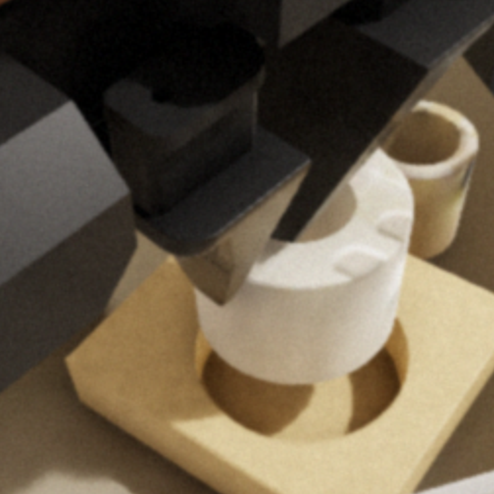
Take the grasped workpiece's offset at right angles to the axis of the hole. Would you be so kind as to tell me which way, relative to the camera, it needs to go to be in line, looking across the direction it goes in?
Toward the camera
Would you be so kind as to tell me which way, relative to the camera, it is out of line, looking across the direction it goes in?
Away from the camera
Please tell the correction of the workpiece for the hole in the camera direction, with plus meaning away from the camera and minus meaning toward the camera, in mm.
-12 mm
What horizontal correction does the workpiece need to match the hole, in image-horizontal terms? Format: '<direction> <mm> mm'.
right 2 mm
